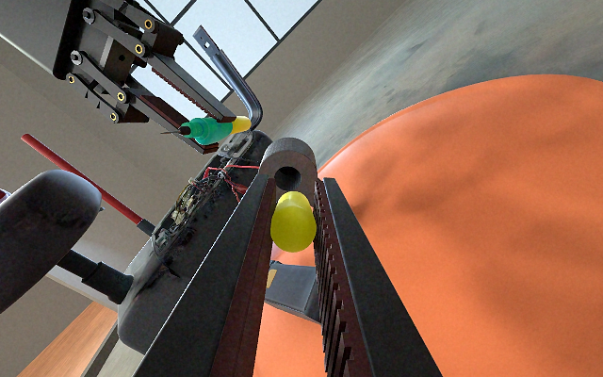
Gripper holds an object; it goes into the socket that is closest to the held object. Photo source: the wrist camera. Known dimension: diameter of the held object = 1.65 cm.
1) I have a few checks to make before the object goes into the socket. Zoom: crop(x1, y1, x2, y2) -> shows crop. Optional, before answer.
crop(180, 60, 440, 320)
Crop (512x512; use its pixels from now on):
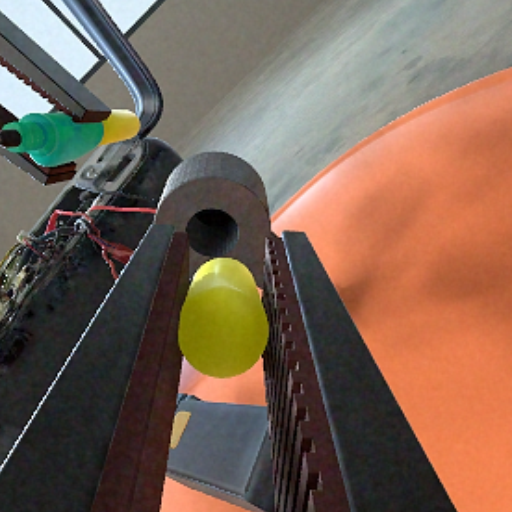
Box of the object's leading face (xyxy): [191, 257, 254, 320]
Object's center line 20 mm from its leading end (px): [223, 303]
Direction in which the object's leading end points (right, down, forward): [-0.03, -0.08, 1.00]
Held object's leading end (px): [223, 289]
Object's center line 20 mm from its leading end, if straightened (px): [221, 337]

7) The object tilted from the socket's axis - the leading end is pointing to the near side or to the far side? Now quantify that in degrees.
23° to the far side
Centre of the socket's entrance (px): [212, 233]
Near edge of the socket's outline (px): [214, 208]
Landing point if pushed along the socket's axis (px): [226, 222]
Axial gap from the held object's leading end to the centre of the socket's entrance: 41.7 mm
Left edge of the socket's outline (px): [185, 231]
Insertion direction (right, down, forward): [-0.01, -0.47, 0.88]

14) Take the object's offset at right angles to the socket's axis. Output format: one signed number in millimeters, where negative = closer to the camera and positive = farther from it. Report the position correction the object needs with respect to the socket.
4.4
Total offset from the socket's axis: 6.2 mm
